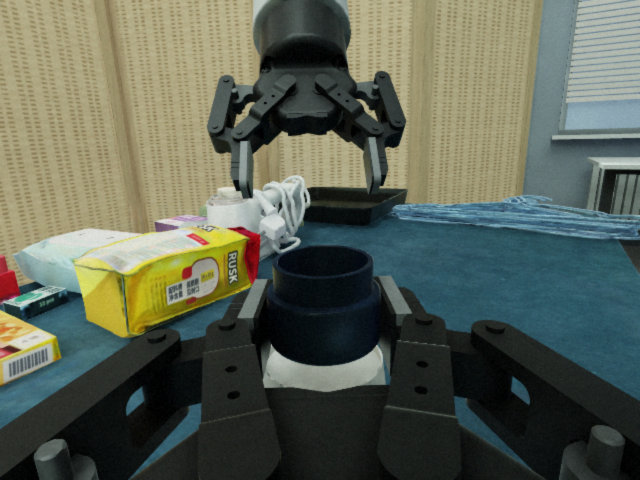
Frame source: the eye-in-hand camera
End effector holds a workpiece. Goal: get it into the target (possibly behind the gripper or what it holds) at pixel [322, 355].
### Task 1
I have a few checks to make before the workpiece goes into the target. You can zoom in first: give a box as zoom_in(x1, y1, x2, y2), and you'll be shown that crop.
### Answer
zoom_in(100, 120, 460, 480)
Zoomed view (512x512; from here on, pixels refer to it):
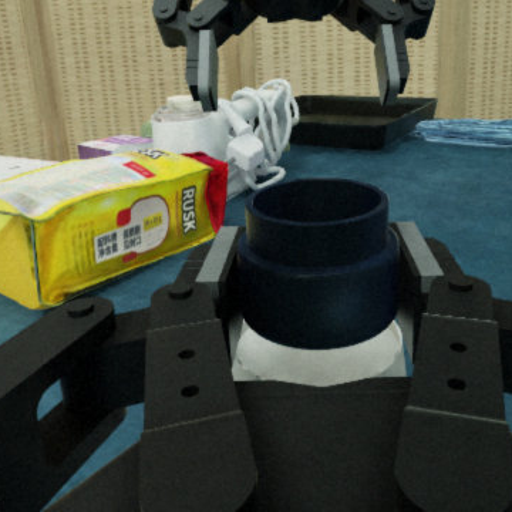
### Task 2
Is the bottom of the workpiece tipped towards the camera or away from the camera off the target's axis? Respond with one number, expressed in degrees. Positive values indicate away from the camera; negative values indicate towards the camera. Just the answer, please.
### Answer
1.0
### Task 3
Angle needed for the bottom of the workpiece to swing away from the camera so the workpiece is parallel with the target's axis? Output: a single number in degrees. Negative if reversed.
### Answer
-1.0
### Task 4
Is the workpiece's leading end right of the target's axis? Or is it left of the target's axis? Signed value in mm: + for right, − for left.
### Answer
1.1
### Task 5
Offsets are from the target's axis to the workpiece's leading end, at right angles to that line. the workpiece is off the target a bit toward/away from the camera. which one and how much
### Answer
toward, 21.1 mm
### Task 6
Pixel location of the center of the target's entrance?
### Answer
[316, 335]
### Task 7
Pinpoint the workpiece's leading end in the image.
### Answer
[319, 307]
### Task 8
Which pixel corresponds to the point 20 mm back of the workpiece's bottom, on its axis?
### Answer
[317, 238]
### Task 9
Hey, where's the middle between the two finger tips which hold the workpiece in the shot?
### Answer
[318, 263]
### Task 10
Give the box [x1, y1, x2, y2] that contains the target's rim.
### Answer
[235, 295, 399, 388]
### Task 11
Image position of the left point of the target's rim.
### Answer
[234, 337]
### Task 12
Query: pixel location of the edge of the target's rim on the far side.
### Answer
[315, 295]
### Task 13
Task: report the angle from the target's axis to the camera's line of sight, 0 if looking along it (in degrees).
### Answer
58.1
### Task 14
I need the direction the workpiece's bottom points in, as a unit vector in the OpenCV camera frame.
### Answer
[0.03, 0.96, 0.28]
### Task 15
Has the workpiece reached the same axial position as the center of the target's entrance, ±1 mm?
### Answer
No
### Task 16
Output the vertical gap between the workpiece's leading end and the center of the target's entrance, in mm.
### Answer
21.5
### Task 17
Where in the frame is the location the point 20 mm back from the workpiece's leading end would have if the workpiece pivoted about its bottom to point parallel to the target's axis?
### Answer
[317, 238]
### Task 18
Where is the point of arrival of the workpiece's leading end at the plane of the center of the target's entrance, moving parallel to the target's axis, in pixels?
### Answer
[321, 377]
